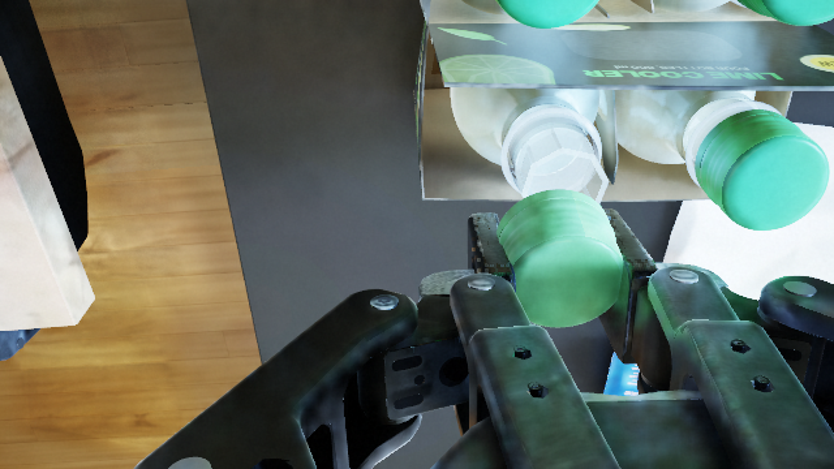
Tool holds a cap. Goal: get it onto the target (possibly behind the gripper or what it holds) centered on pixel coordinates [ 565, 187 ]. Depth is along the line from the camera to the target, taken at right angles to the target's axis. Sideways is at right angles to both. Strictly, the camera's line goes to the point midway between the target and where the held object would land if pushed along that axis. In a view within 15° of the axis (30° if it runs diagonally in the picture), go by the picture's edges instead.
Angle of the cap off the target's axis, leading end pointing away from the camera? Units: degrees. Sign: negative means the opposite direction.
-6
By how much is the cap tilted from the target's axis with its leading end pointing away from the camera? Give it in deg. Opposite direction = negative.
-6
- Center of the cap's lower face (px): (551, 237)
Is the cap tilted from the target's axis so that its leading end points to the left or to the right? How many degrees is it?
2° right
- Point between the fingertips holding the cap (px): (539, 248)
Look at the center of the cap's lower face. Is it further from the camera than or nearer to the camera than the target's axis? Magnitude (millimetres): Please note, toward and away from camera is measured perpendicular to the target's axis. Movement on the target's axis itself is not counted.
3.9 mm further
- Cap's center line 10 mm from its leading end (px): (559, 264)
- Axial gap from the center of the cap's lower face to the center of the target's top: 12.9 mm
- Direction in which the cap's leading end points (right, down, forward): [-0.01, -0.58, 0.81]
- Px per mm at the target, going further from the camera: 3.7
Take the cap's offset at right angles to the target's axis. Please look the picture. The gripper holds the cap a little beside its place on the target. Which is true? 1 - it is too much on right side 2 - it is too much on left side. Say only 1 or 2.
2
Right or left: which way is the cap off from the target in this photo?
It's off to the left.
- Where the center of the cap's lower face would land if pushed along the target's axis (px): (542, 211)
